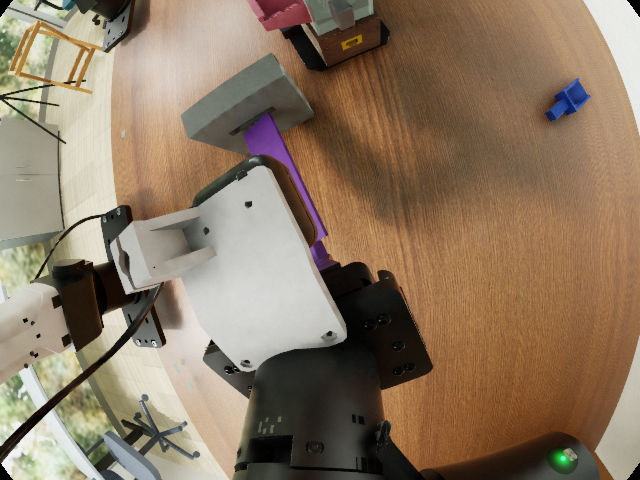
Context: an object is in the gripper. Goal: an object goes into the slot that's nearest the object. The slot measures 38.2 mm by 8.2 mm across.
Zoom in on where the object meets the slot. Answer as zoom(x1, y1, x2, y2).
zoom(220, 80, 320, 180)
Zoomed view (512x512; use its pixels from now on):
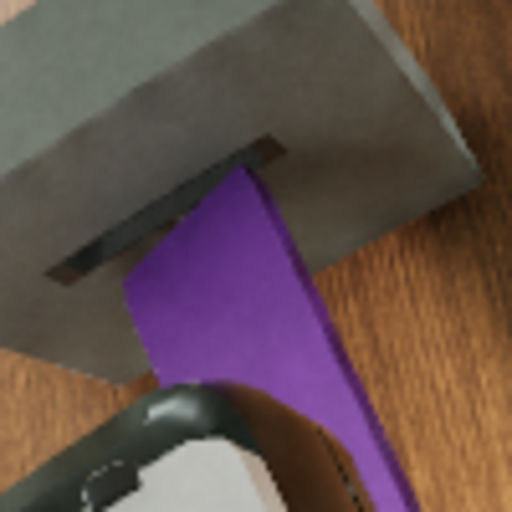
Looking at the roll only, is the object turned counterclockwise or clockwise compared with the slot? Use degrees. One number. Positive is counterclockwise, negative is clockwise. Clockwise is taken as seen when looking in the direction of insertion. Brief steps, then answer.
Across its leading end, its midline runs from (126, 279) to (245, 162)
Matched to the slot, that would run from (106, 272) to (263, 171)
So it's rolled about 20° counterclockwise
So: 20
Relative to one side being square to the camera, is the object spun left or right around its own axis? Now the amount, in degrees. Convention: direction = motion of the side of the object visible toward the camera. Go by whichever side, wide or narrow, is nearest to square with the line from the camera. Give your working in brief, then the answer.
Across its leading end, its midline runs from (126, 279) to (245, 162)
Square to the camera, that would run from (96, 262) to (271, 183)
So it's rolled about 36° left
So: 36° left
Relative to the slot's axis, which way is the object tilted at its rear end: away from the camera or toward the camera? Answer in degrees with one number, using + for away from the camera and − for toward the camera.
-7
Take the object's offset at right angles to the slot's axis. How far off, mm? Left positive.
-2.4 mm
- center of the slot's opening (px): (163, 211)
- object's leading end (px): (183, 222)
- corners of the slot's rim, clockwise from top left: (61, 263), (249, 146), (267, 161), (84, 274)
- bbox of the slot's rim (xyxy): [61, 146, 267, 274]
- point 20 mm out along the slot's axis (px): (205, 307)
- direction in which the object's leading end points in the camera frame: [-0.42, -0.90, 0.08]
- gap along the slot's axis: 3.5 mm
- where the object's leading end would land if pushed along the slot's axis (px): (176, 206)
